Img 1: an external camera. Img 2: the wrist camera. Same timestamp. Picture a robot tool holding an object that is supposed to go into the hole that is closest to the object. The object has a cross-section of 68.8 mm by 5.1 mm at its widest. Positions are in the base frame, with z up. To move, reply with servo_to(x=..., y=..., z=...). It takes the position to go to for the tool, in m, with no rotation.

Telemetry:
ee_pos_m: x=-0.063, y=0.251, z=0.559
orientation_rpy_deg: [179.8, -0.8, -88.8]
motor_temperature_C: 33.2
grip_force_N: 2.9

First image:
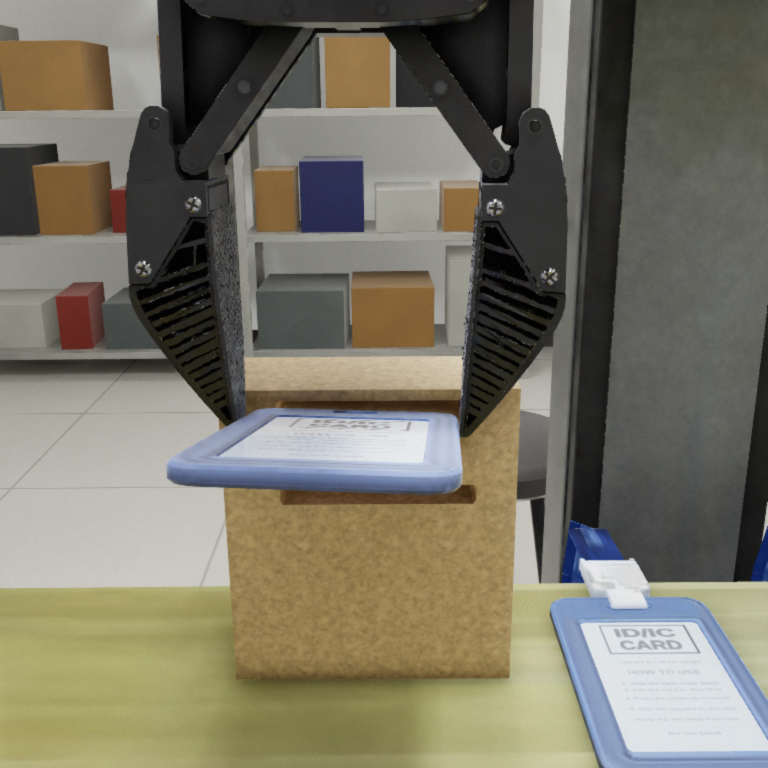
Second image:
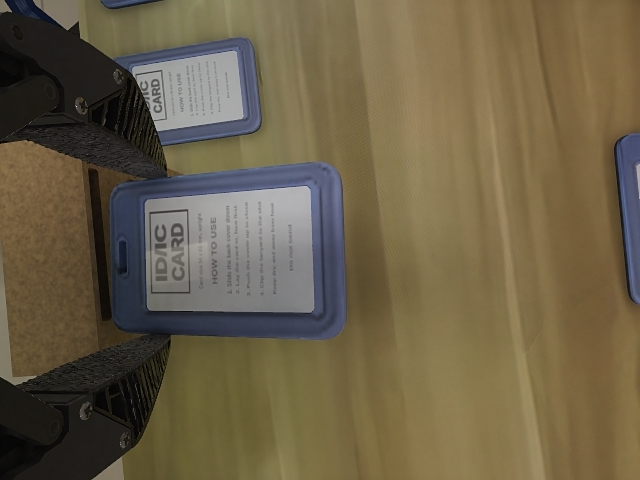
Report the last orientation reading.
[179.8, -0.8, -88.8]
